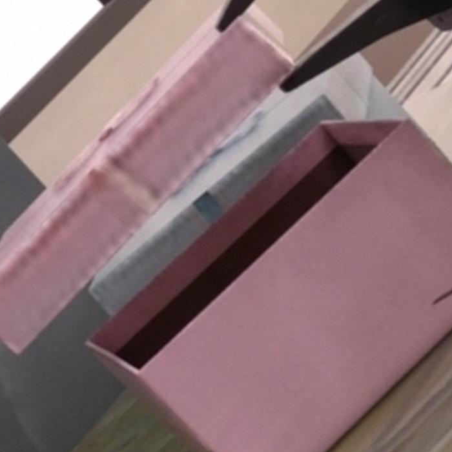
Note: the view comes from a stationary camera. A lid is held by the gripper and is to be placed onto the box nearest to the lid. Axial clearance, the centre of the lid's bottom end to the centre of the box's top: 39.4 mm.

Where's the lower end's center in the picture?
[161, 181]
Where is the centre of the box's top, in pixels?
[235, 237]
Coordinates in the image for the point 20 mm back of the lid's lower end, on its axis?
[126, 148]
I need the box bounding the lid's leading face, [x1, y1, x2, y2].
[17, 29, 295, 356]
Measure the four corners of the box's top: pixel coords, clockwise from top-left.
[83, 343], [322, 118], [409, 116], [134, 377]
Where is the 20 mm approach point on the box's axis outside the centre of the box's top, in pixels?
[203, 202]
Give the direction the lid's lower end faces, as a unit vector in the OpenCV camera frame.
[0.72, 0.68, 0.10]
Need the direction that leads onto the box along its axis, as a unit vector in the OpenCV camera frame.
[0.66, 0.73, 0.15]
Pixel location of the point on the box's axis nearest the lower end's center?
[172, 168]
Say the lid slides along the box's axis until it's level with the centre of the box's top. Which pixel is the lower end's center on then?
[225, 252]
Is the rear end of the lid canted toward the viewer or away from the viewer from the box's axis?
away
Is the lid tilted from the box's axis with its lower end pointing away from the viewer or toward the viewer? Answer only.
toward
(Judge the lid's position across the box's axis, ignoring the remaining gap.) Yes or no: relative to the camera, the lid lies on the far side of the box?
No
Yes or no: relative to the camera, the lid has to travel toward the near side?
No
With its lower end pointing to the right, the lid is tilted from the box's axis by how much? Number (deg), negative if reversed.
4.6
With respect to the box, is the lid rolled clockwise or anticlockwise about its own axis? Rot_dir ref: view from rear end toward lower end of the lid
clockwise
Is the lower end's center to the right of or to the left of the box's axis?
left
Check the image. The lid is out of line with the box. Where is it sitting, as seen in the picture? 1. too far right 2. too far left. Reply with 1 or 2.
2
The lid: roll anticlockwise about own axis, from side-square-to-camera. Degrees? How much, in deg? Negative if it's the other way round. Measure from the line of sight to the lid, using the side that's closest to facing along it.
-7.9
